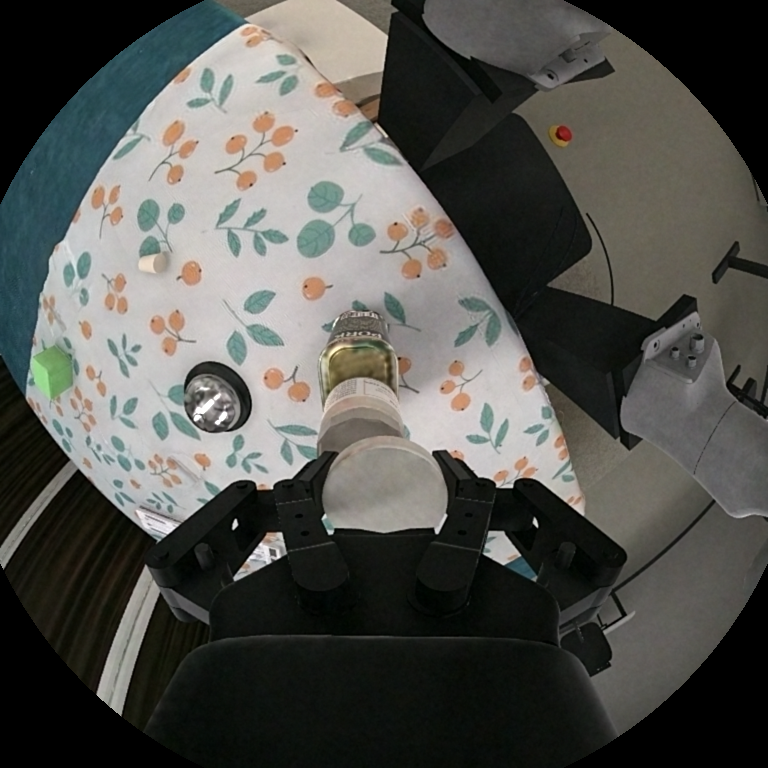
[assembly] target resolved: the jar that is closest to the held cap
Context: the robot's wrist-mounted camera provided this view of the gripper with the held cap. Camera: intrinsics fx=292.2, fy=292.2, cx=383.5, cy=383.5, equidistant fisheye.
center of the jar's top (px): [362, 457]
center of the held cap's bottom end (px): [385, 490]
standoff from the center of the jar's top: 21.7 mm
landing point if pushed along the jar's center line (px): [382, 460]
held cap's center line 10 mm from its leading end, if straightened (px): [386, 506]
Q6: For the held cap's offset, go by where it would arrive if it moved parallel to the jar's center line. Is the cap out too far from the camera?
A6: Yes
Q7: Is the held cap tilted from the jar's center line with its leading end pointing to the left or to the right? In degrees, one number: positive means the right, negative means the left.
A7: 4.1
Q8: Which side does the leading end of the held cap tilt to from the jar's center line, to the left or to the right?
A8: right
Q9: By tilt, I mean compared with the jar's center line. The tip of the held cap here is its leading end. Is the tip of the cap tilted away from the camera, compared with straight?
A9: Yes
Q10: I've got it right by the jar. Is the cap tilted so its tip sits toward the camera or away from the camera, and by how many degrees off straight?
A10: Tip away from the camera, 15.3°
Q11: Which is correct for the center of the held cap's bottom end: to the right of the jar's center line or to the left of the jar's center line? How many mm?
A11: right, 10.4 mm
